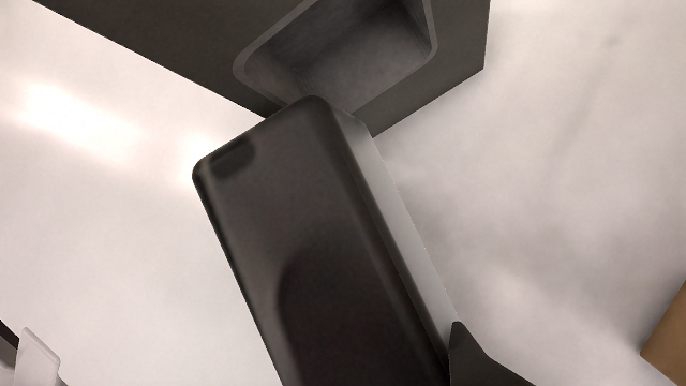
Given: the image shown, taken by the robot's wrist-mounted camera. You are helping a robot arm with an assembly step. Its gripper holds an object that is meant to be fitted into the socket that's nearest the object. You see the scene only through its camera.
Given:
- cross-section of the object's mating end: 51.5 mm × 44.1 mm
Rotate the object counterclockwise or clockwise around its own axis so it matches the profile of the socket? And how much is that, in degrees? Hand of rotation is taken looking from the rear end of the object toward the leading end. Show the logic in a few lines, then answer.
Across its leading end, its midline runs from [236, 166] to [338, 105]
Matched to the socket, that would run from [236, 166] to [338, 105]
So it's rolled about 0°
Answer: 0°

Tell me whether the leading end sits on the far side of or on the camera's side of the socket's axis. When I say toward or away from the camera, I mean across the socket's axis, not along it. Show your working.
Leading end at [284, 137], socket at [352, 60]
Gap along the axis ≈ 7.9 mm
Pushed straight in, it lands at [275, 117]
Its miss has a component of 13.4 px away from the camera
Scale that way ≈ 1.74 px/mm
Offset = 13.4 / 1.74 = 7.7 mm
Answer: far side

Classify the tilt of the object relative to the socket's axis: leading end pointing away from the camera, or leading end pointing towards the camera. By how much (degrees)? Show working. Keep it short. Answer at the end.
If it were straight, the object would be seen about 64° from end-on
It's seen about 73° from end-on
Its rear end leans 73 - 64 = 9° away from the camera, so its leading end points towards the camera
Answer: towards, 9°

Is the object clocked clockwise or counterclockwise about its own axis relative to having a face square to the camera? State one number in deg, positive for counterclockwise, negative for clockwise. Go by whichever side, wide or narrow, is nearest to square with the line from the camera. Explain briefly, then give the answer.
Across its leading end, its midline runs from [236, 166] to [338, 105]
Square to the camera, that would run from [225, 164] to [341, 111]
So it's rolled about 21° counterclockwise
Answer: 21

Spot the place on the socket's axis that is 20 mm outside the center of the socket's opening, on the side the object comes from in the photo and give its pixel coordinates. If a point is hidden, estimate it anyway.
[383, 115]

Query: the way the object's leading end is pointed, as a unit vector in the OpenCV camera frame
[-0.43, -0.90, 0.07]

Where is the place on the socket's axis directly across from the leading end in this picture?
[364, 81]
